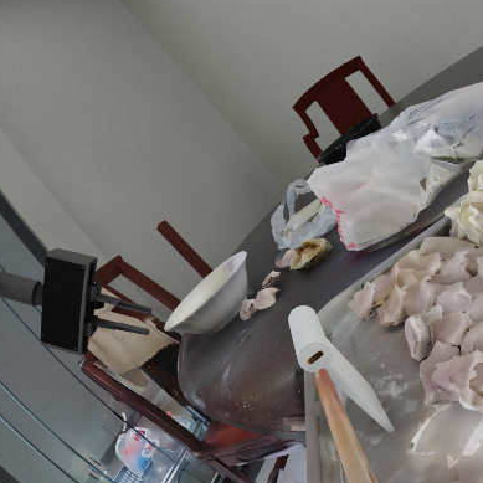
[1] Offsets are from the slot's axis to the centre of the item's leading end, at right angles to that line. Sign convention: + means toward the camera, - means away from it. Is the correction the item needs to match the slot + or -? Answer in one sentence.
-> The correction is +.
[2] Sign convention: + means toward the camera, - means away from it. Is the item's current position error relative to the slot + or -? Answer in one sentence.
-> The error is -.
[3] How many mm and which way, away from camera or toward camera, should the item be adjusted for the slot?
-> 3 mm toward the camera.
